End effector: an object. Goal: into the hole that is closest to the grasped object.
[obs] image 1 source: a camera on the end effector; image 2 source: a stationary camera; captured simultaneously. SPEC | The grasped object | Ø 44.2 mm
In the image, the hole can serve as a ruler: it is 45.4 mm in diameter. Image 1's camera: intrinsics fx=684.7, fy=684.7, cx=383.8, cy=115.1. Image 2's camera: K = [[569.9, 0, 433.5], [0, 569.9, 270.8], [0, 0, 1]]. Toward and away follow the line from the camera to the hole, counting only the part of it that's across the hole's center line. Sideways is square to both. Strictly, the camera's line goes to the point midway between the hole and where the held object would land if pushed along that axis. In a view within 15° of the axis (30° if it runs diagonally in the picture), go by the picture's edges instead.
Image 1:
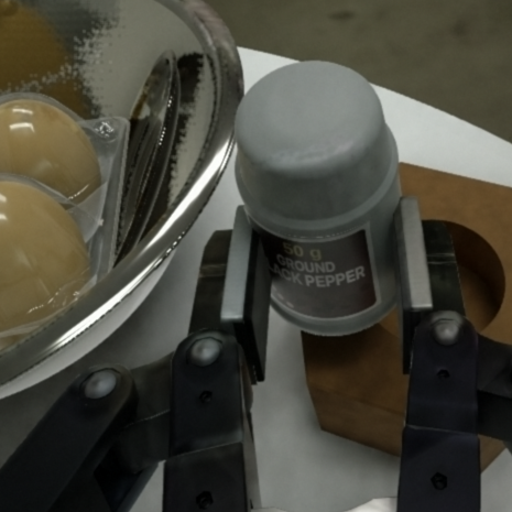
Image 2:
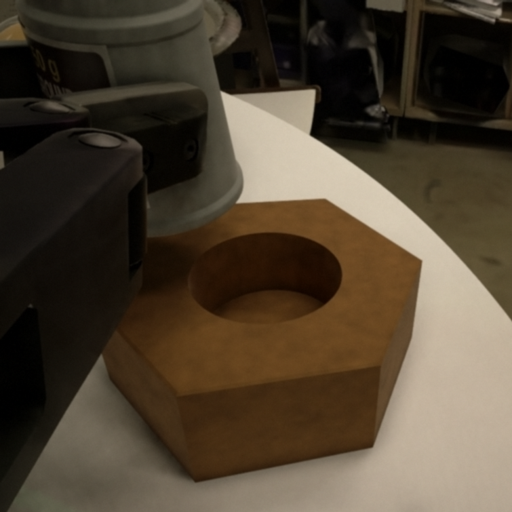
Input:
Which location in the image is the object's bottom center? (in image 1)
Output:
(336, 261)
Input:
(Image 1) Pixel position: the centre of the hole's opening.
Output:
(433, 278)
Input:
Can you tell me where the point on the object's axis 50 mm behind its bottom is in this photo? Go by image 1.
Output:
(318, 161)
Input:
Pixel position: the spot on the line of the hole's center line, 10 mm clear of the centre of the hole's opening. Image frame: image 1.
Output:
(433, 261)
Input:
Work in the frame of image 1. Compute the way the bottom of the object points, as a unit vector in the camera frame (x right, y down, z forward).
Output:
[0.03, 0.63, 0.78]
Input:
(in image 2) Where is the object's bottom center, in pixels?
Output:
(163, 190)
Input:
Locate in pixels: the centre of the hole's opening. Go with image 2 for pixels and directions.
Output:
(267, 273)
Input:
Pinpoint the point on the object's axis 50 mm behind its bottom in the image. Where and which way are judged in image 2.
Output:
(117, 6)
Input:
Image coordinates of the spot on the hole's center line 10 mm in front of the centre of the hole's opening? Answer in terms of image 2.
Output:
(265, 247)
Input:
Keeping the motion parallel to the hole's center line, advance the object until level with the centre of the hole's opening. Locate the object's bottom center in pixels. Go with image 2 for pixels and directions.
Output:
(175, 256)
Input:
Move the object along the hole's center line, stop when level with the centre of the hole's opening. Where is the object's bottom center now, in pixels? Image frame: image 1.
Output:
(343, 302)
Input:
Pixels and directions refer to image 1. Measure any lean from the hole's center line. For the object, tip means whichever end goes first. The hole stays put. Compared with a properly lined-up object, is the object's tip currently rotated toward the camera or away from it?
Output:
The tip is rotated 5° away from the camera.
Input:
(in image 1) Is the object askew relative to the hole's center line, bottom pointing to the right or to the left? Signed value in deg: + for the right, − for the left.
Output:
-1
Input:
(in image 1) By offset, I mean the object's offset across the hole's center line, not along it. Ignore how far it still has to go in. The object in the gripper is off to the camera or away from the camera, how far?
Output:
To the camera, 6 mm.
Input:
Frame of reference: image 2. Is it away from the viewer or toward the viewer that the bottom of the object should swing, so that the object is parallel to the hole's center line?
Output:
Toward
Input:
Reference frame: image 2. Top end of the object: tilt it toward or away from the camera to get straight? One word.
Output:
away
